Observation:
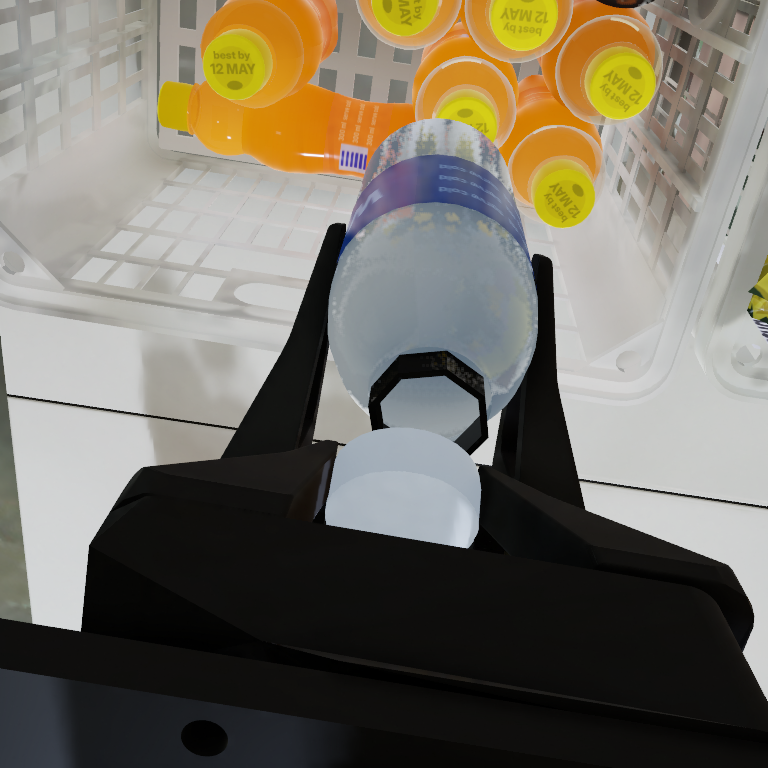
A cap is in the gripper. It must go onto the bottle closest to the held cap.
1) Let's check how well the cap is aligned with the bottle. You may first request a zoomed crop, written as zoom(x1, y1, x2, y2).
zoom(250, 300, 570, 620)
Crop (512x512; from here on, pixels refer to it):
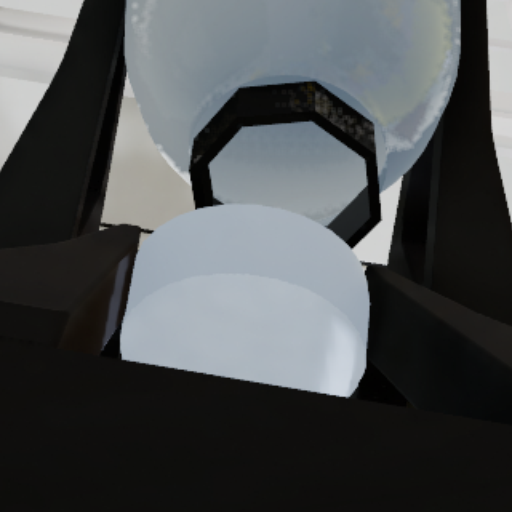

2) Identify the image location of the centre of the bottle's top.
(285, 195)

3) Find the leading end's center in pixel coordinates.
(248, 286)

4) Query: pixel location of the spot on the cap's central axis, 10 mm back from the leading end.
(242, 349)

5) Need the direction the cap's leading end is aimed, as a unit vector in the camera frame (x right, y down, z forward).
[0.09, -0.68, 0.73]

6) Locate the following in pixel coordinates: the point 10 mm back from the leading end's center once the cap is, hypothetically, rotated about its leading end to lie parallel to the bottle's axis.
(244, 335)

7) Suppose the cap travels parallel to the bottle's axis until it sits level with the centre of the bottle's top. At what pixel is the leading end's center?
(251, 258)

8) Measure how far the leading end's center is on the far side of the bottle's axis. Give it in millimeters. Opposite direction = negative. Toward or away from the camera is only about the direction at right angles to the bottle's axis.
10

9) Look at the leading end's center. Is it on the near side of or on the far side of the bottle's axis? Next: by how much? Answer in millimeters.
10 mm to the far side

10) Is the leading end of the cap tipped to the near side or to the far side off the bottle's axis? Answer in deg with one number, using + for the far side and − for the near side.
-14
